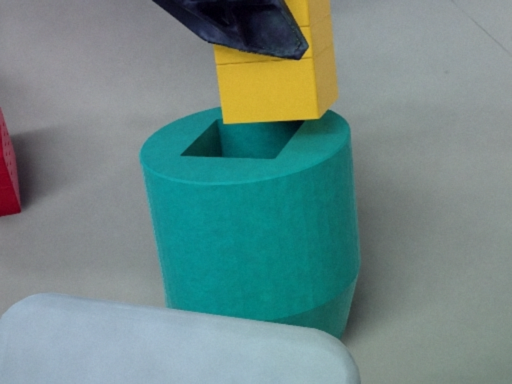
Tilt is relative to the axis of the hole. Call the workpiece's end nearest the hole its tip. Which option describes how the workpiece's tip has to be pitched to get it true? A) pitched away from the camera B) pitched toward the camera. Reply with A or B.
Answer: A
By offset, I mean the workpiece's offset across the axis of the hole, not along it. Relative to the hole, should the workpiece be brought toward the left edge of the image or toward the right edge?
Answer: It should be brought toward the left edge.
